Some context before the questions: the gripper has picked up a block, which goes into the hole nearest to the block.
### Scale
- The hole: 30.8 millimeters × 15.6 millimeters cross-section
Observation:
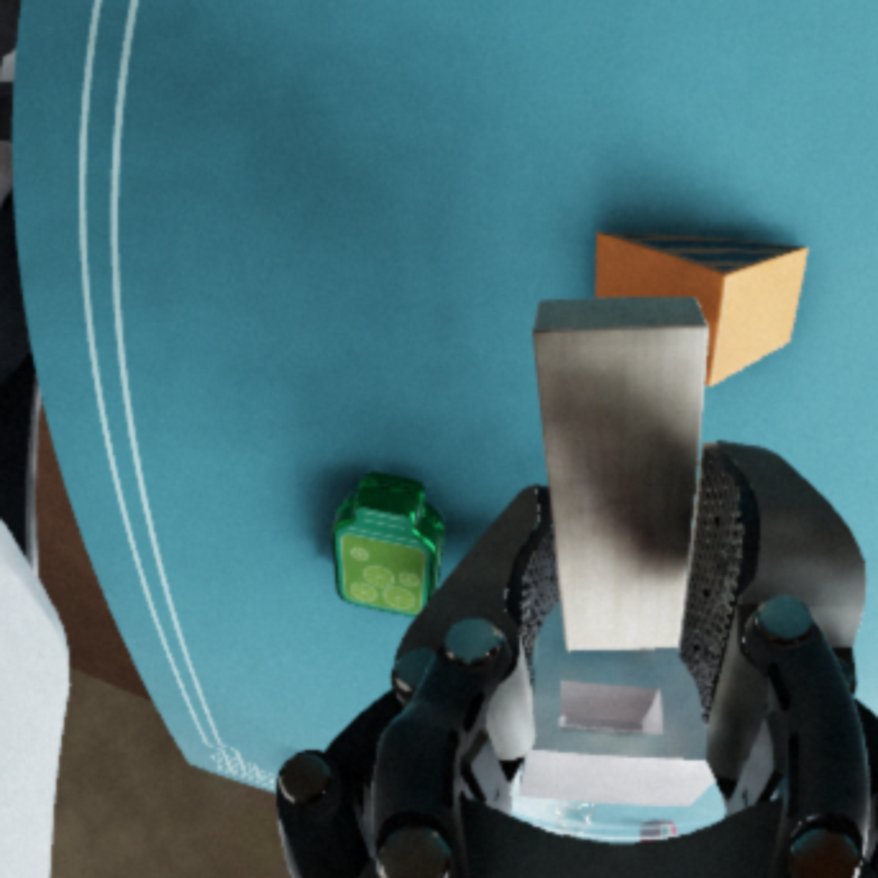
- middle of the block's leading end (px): (621, 628)
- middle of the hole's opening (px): (611, 707)
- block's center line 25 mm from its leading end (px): (621, 566)
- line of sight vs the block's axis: 37.1°
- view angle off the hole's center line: 29.6°
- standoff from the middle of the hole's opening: 25.9 mm
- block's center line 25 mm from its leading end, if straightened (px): (642, 570)
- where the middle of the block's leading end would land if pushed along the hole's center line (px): (604, 675)
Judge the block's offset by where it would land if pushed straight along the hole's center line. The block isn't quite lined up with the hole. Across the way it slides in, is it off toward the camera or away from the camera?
away
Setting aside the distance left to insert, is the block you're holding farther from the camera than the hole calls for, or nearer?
Farther
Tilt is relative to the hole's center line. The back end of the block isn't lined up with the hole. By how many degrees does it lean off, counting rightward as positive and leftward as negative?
-11.6°
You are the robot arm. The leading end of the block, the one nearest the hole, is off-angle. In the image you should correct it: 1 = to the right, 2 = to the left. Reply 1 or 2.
2
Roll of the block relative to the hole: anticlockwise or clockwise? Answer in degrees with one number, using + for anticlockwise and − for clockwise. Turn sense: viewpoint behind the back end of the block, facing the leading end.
0.8
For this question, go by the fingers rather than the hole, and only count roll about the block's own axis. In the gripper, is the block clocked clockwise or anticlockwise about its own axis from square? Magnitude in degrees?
2.1° anticlockwise
